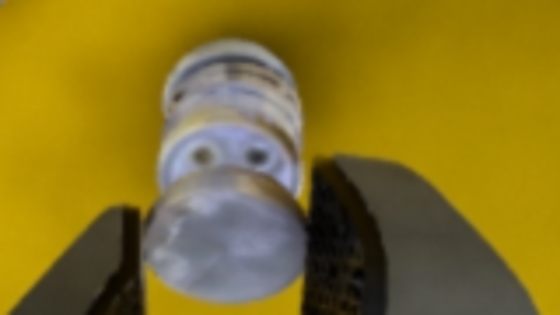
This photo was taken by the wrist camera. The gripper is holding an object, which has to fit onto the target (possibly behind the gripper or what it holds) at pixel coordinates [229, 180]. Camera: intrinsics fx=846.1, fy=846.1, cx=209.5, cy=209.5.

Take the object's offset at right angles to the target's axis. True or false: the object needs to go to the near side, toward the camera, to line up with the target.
False
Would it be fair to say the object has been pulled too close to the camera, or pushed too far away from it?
pulled
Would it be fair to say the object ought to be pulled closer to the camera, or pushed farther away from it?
pushed
